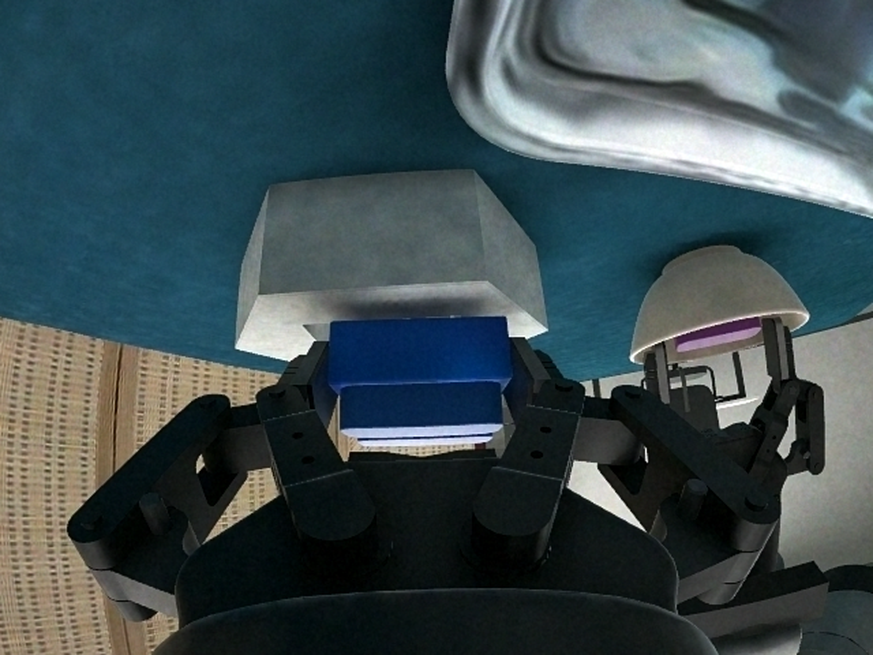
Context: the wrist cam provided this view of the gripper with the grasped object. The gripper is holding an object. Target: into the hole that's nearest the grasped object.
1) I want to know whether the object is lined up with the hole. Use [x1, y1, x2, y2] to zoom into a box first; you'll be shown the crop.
[230, 70, 730, 570]
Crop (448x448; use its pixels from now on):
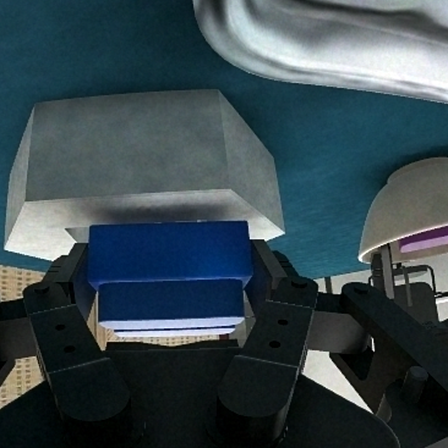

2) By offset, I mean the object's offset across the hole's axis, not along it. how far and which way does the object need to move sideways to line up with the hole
14 mm left

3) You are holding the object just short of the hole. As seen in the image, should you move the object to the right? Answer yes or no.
No

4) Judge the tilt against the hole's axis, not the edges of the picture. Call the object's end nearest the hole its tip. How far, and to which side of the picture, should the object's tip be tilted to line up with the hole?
1.9° to the left

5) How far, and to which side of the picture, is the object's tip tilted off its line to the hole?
1.9° to the right

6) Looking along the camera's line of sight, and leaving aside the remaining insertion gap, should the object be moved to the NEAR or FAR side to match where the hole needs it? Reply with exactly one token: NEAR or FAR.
FAR

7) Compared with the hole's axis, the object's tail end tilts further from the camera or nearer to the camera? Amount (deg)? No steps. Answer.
Nearer, 4.6°

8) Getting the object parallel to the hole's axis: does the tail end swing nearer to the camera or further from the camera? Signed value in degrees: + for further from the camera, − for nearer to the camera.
4.6
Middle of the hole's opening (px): (140, 242)
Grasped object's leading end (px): (170, 247)
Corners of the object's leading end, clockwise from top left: (88, 223), (248, 218), (229, 264), (113, 268)
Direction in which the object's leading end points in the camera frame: [-0.04, -0.93, 0.36]

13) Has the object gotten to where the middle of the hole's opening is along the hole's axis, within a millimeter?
No
